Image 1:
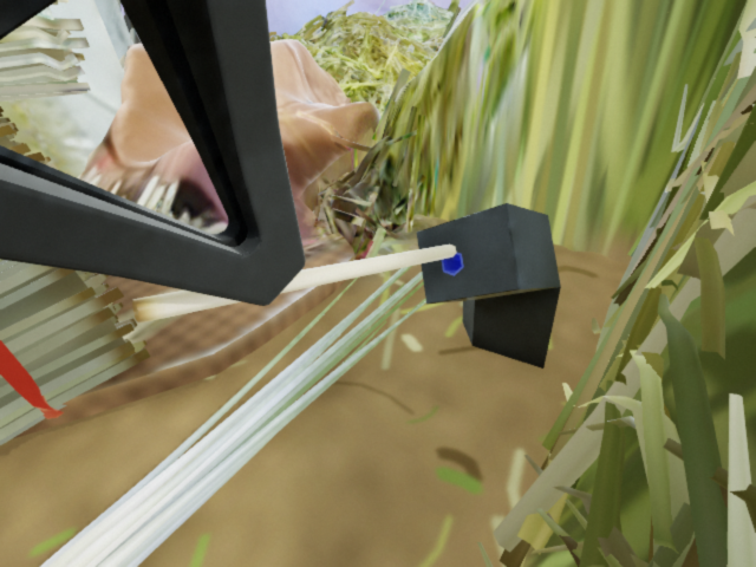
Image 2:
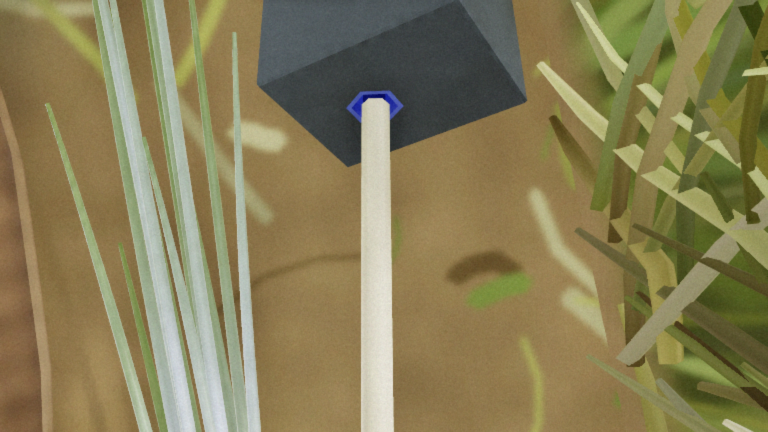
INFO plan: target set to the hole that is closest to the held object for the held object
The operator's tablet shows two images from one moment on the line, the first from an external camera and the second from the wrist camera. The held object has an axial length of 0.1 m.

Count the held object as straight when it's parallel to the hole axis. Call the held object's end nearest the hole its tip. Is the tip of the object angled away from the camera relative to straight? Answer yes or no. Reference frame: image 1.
no

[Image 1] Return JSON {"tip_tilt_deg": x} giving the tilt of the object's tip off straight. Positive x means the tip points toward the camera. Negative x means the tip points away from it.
{"tip_tilt_deg": 3.4}

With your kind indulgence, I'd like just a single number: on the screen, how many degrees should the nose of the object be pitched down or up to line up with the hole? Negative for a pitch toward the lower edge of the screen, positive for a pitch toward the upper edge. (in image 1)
-9.3°

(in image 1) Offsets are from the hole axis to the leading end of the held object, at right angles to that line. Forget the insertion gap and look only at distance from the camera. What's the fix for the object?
Move it away from the camera.

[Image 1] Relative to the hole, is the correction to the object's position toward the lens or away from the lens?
Away from the lens

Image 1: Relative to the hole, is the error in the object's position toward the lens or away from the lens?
Toward the lens

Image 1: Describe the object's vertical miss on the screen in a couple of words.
Too far up

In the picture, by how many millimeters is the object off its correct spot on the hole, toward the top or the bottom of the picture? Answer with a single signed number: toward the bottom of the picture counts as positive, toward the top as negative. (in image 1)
-4.5 mm
